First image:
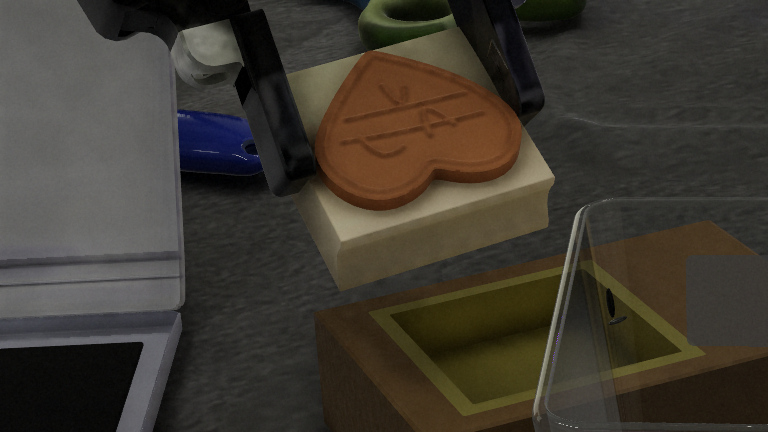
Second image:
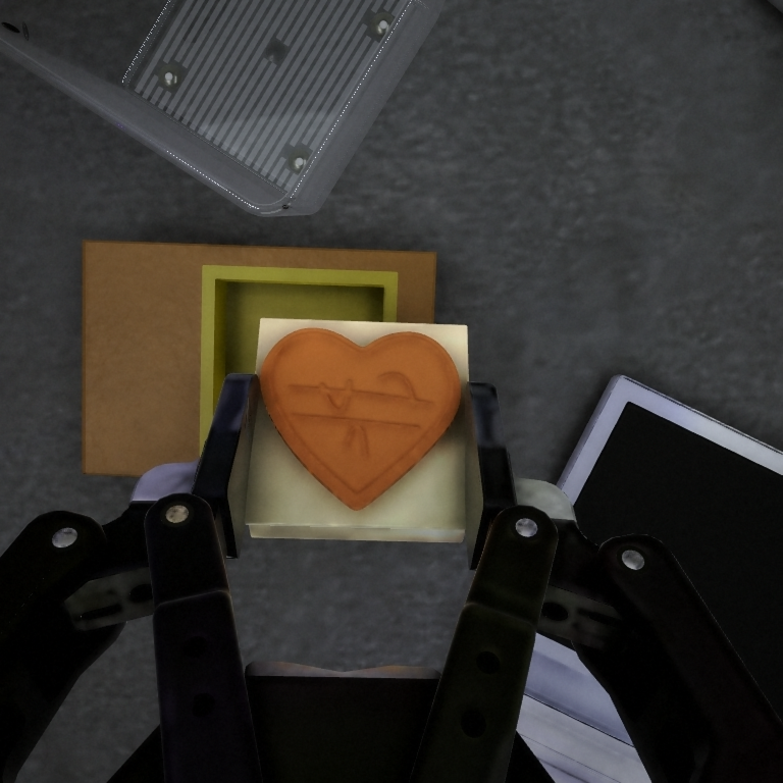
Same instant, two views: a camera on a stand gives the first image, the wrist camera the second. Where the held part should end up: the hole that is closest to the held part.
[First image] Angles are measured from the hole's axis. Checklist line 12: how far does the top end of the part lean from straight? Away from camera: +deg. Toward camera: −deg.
-26.8°

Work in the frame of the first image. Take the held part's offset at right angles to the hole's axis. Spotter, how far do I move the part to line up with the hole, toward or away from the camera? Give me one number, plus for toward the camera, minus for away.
+6.6 mm

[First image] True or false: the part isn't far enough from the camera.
False

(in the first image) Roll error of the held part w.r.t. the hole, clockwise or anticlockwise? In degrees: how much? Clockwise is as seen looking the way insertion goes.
Anticlockwise, 1.3 deg

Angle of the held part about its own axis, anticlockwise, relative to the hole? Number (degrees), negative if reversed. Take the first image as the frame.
1.3

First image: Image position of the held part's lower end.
(401, 179)

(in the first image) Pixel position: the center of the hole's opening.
(531, 332)

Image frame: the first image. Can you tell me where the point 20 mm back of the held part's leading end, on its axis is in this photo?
(404, 121)

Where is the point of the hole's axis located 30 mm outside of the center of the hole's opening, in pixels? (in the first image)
(525, 215)

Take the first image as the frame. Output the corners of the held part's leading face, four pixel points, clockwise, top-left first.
(258, 133), (457, 76), (548, 228), (339, 292)

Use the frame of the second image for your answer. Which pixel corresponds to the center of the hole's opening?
(296, 366)

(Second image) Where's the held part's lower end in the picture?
(360, 441)

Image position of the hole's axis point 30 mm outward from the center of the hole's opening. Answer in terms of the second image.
(277, 371)

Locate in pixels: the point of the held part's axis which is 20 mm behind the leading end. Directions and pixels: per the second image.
(361, 414)

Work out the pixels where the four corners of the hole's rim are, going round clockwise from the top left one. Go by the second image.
(215, 278), (384, 284), (378, 452), (212, 445)

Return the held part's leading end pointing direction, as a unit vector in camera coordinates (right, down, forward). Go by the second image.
[-0.05, 0.38, 0.93]

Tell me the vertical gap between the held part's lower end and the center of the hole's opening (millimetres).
38.1 mm

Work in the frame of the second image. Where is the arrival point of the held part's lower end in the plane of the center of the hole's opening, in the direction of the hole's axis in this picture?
(371, 422)

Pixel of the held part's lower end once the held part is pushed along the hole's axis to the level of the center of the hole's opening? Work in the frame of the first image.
(412, 327)

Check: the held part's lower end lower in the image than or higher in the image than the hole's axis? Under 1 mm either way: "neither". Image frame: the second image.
Lower

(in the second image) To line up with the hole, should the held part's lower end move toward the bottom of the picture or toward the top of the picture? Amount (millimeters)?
Up, 17.3 mm
